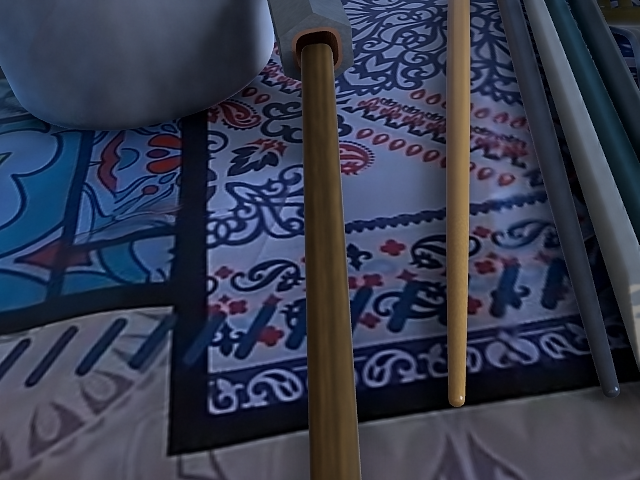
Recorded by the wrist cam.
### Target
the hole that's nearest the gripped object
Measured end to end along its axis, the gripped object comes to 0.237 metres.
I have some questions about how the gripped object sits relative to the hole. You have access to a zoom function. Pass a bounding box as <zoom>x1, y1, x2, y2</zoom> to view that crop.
<zoom>270, 0, 410, 140</zoom>
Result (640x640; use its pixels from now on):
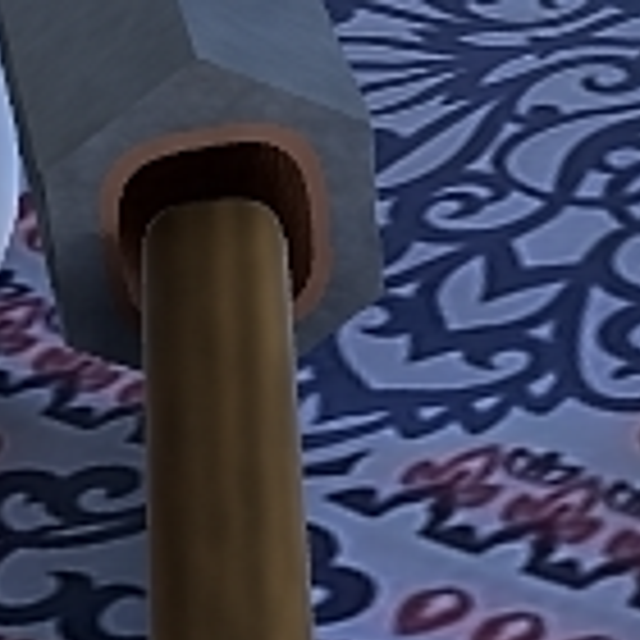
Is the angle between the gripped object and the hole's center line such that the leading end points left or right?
right
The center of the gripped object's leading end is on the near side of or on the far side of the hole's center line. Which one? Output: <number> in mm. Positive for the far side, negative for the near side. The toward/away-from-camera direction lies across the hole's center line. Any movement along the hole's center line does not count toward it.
0.5
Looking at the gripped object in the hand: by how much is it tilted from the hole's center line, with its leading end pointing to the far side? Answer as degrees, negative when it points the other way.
-5.7
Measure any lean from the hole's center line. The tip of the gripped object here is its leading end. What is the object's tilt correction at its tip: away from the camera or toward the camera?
The tip needs 5.7° away from the camera.
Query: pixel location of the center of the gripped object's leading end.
x=215, y=253
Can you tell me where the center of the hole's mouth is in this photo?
x=216, y=237
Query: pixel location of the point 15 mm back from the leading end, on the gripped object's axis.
x=223, y=440
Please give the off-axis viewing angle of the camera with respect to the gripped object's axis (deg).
33.9°
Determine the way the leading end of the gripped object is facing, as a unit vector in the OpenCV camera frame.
[-0.03, -0.75, 0.66]
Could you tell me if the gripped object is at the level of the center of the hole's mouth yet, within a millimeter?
yes
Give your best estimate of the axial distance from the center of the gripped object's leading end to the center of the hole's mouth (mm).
0.6 mm
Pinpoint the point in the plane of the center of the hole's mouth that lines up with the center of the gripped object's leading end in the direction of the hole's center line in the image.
x=213, y=247
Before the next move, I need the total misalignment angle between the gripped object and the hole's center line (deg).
10.2°
